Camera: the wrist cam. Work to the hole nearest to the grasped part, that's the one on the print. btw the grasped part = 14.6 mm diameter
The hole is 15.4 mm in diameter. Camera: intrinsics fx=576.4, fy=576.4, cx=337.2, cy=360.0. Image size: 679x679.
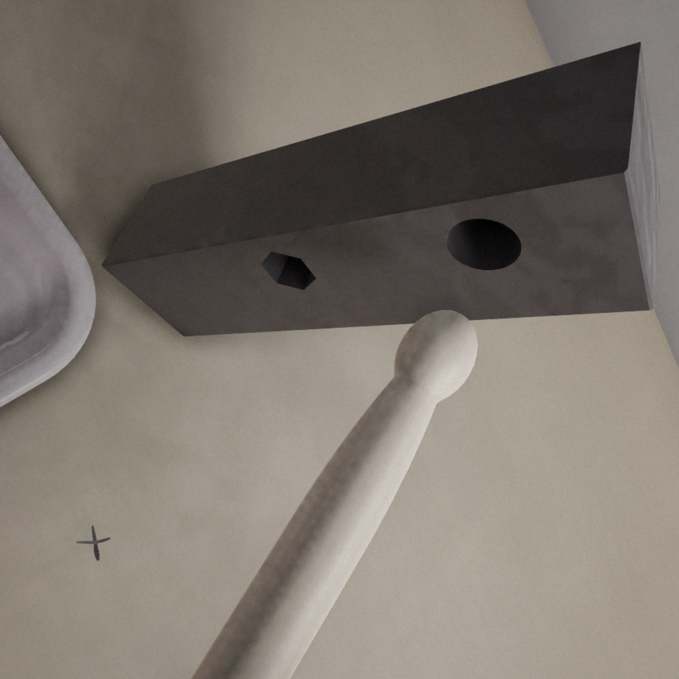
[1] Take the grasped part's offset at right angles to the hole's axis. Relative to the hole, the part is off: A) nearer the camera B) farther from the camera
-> B
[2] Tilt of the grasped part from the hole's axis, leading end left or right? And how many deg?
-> right, 16°
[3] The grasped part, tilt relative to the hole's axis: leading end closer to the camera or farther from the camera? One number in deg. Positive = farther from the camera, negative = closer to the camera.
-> -11
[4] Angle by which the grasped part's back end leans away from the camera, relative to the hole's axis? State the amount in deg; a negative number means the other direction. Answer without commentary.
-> 11
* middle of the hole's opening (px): (482, 245)
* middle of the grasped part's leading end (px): (460, 315)
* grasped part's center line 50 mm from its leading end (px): (324, 539)
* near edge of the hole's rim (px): (489, 219)
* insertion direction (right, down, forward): [0.30, -0.84, 0.45]
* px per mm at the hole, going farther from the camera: 3.3
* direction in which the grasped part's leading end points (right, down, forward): [0.53, -0.82, 0.22]
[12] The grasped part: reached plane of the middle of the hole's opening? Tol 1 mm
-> no
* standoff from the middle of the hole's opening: 17 mm
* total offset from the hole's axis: 3 mm
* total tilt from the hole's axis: 19°
